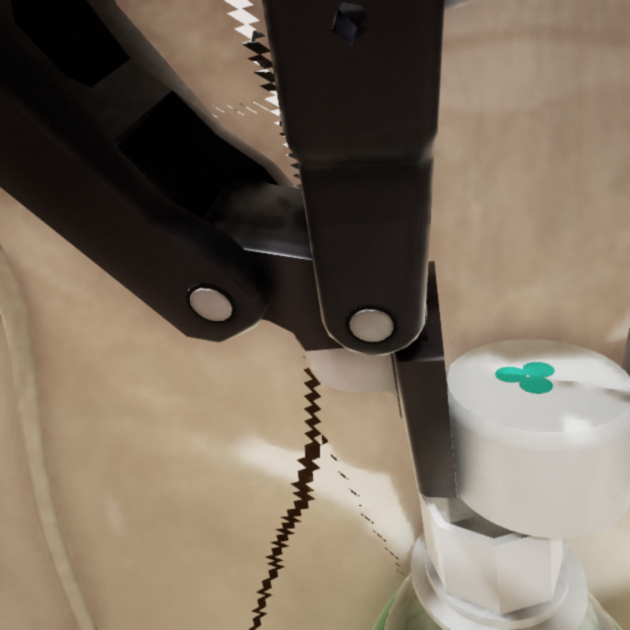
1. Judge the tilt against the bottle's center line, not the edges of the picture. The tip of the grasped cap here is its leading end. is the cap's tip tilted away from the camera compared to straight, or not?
yes
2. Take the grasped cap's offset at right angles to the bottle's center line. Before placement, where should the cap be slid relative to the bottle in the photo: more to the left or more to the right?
It should be slid more to the left.
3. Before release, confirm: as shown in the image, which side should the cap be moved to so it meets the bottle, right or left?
Left
